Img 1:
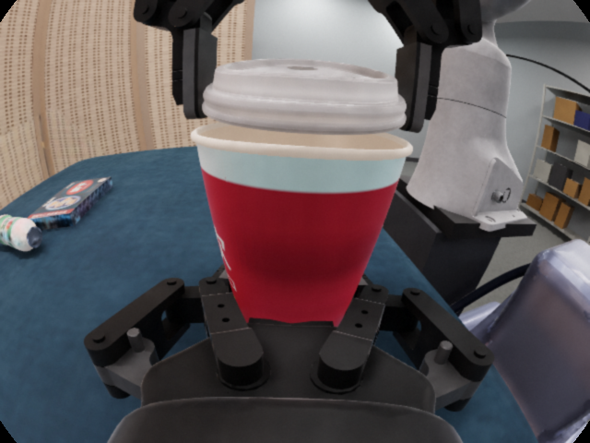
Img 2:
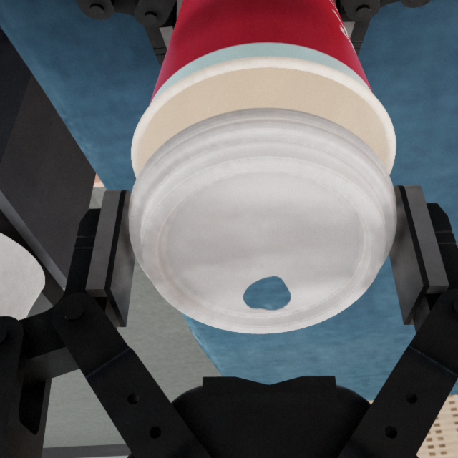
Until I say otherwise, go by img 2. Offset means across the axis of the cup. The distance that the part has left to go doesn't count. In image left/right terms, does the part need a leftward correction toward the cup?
No

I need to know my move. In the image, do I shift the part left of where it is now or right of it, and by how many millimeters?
Right of it, 1.1 mm

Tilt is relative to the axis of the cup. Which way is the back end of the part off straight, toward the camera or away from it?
Toward the camera, by 13°.

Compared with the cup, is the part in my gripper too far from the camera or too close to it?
It's too far from the camera.
